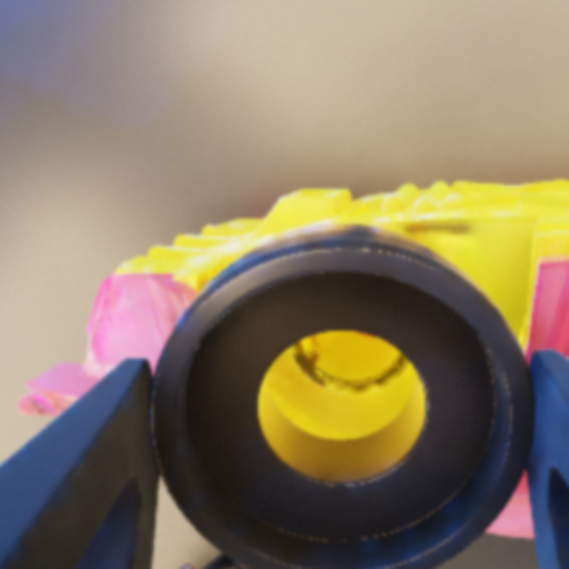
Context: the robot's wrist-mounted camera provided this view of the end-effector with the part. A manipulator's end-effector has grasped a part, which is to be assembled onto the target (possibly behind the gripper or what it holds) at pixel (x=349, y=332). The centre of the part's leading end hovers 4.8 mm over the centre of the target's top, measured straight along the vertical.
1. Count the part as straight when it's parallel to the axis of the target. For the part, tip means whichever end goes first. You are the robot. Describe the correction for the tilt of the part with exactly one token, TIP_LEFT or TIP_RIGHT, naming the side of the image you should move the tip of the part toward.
TIP_RIGHT
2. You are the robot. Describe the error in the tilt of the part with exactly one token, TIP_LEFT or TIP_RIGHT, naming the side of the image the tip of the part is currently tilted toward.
TIP_LEFT
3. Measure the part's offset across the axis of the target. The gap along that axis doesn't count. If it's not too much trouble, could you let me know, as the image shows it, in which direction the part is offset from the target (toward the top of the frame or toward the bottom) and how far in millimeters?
Toward the bottom of the frame, 4.8 mm
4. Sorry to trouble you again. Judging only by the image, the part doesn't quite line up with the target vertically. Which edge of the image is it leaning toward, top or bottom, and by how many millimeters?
Bottom, 4.8 mm
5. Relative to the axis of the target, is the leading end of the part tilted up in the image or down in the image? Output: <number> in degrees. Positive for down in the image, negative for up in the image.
-1
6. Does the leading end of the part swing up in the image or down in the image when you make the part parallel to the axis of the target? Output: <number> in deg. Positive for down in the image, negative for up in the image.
1
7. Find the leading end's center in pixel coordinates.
(341, 371)
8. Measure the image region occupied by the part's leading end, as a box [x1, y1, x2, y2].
[187, 221, 494, 506]
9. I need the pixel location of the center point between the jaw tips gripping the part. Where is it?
(341, 396)
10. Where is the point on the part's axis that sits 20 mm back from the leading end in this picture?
(342, 423)
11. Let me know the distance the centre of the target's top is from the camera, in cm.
13.0 cm
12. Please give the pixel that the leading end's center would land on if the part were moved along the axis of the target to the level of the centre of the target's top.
(347, 362)
